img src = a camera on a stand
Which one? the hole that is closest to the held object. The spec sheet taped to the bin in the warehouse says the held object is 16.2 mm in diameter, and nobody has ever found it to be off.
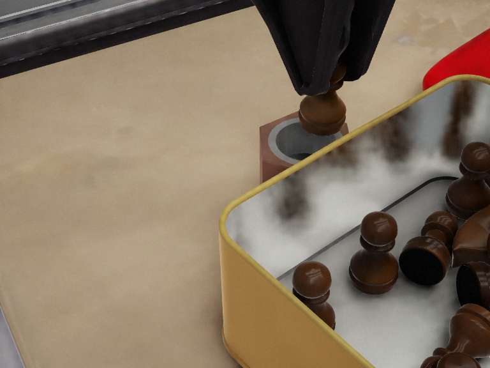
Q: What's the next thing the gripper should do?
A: Swing the held object's back end 3 degrees left and 2 degrees away from the camera, pivoting on its lower end. Shift the held object 4.9 mm left and 5.7 mm toward the camera. Then slide it straight in.
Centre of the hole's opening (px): (305, 140)
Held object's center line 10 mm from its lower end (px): (323, 99)
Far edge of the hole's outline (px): (307, 121)
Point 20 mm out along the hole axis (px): (307, 93)
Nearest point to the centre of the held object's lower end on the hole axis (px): (306, 132)
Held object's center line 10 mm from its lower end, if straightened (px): (322, 99)
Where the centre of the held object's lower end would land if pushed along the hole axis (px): (320, 130)
